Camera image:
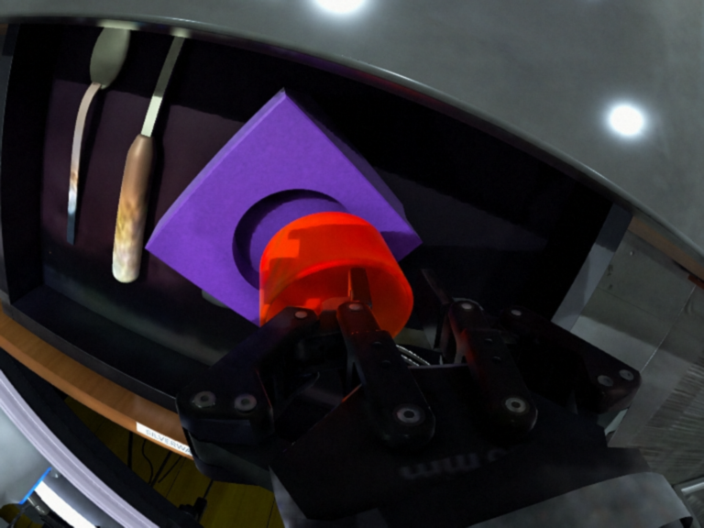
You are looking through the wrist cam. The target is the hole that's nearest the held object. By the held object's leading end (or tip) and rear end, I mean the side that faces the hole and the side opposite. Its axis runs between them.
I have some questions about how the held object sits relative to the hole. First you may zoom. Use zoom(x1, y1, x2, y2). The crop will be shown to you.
zoom(190, 60, 510, 380)
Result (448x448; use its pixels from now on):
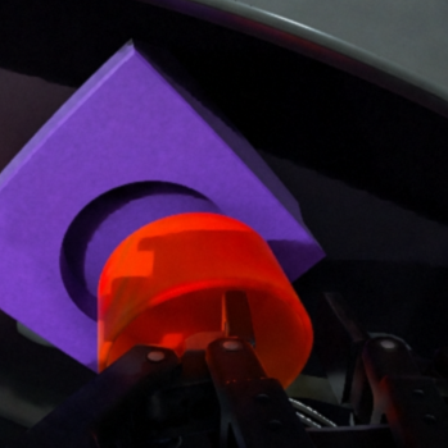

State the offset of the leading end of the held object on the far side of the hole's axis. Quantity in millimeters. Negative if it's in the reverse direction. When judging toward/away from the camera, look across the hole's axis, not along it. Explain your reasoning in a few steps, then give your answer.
Leading end at (187, 284), hole at (149, 264)
Gap along the axis ≈ 10.7 mm
Pushed straight in, it lands at (183, 267)
Its miss has a component of 8.6 px away from the camera
Scale that way ≈ 2.54 px/mm
Offset = 8.6 / 2.54 = 3.4 mm
Answer: 3.4

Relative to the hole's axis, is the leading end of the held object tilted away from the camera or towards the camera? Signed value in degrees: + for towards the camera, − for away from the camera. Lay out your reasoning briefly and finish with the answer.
Leading end at (187, 284)
20 mm back along its center line: (199, 329)
If it were straight, that would be at (197, 323)
The difference has a component of 6.5 px away from the camera
At about 2.67 px/mm, that's 6.5 / 2.67 = 2.4 mm
Its rear end leans asin(2.4 / 20) = 7° that way, so its leading end points towards the camera
Answer: 7

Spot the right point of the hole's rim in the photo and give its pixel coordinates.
(238, 248)

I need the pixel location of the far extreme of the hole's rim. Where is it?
(164, 333)

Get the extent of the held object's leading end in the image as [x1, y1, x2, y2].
[99, 210, 272, 345]

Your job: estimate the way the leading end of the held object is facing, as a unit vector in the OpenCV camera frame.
[-0.23, -0.65, 0.73]

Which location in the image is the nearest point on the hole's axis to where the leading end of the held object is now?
(152, 282)
